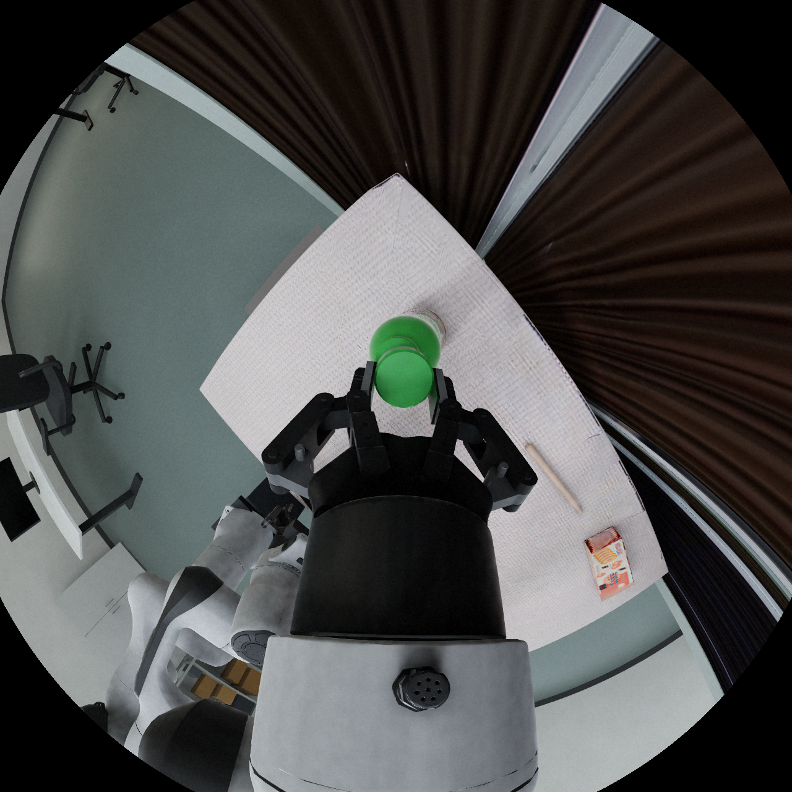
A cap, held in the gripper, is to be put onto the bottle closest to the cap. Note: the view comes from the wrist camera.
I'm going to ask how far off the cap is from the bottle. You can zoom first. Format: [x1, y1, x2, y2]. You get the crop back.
[350, 320, 450, 420]
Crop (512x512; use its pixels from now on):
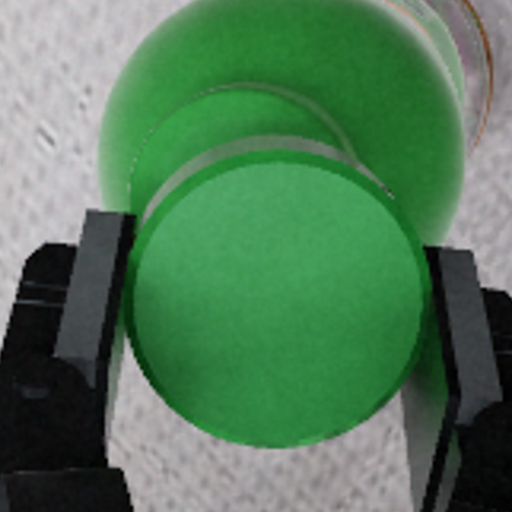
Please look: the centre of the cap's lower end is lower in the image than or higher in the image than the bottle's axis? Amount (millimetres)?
lower, 8.3 mm
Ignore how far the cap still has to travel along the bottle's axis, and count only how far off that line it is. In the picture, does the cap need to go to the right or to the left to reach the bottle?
It needs to go to the left.
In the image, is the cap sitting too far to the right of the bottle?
Yes
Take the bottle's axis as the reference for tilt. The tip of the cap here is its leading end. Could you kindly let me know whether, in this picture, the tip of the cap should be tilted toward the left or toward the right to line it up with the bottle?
The tip should be tilted toward the right.
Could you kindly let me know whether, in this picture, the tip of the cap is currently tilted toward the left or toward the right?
The tip is tilted toward the left.
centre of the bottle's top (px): [239, 205]
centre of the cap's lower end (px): [273, 276]
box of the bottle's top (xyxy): [127, 91, 354, 315]
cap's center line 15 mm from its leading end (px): [277, 300]
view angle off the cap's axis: 12°
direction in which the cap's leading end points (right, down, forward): [-0.02, -0.28, 0.96]
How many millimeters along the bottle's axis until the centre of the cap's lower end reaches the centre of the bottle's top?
Unclear when looking along the axis: about 0 to 19 mm. A side view would help.
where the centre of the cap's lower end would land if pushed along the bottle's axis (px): [281, 262]
